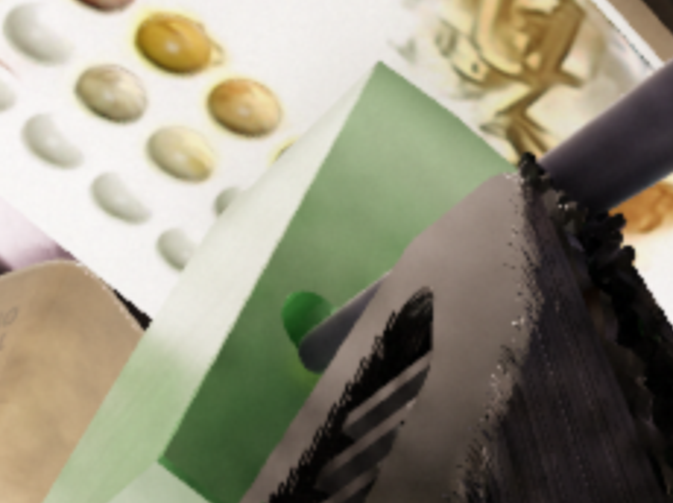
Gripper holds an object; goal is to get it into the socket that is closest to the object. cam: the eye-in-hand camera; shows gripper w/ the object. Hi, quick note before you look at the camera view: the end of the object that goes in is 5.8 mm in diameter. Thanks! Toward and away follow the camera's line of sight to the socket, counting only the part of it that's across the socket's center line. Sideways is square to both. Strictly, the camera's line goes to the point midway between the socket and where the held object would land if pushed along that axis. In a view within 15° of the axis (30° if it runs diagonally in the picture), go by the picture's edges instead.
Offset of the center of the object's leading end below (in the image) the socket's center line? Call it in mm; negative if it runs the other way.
1.9

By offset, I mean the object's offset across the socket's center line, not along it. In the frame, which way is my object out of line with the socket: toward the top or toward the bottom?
bottom

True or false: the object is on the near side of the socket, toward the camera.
True

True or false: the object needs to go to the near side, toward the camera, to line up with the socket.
False

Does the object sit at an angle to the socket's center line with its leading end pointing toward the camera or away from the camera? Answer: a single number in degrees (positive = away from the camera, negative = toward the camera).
8

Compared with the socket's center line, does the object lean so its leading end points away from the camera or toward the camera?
Away

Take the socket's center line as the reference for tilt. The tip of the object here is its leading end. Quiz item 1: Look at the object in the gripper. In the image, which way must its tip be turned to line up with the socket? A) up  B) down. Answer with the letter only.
B

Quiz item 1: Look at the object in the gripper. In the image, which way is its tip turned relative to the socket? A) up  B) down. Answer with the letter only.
A

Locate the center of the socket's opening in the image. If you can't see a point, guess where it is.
(317, 328)

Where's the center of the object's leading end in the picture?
(311, 358)

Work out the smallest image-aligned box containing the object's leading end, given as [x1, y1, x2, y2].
[292, 337, 329, 378]

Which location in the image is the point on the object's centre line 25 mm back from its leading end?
(457, 261)

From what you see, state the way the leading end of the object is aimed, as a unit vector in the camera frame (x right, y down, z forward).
[-0.58, 0.39, 0.72]

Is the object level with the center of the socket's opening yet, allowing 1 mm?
Yes

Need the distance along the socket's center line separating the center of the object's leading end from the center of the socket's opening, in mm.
0.6

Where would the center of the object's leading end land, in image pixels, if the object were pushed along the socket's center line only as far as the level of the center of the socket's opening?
(307, 361)
